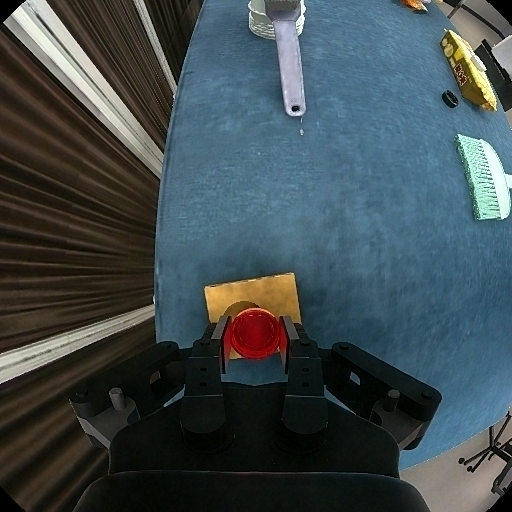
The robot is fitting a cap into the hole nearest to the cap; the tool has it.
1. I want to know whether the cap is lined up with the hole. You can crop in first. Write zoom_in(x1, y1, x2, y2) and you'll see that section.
zoom_in(210, 280, 330, 400)
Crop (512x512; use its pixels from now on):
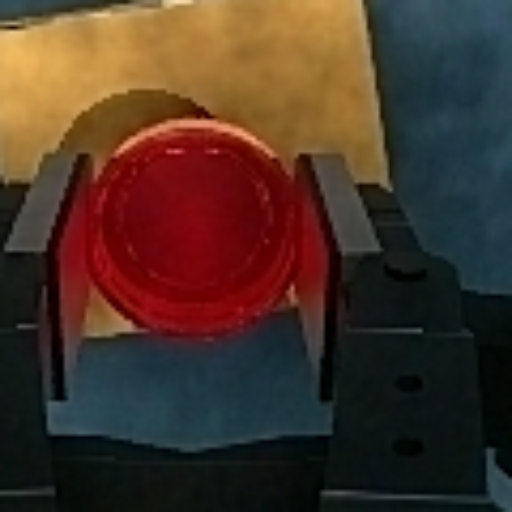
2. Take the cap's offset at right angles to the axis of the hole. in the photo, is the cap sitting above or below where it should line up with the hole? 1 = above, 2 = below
1
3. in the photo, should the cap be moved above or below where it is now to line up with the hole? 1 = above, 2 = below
2
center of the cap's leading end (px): (193, 215)
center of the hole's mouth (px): (147, 183)
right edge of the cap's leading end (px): (295, 214)
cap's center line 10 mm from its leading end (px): (194, 234)
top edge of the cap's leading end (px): (193, 116)
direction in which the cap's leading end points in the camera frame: [-0.01, 0.04, 1.00]
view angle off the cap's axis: 16°
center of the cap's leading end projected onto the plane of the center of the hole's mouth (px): (193, 172)
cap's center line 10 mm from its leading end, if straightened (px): (193, 233)
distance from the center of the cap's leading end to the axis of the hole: 8.9 mm
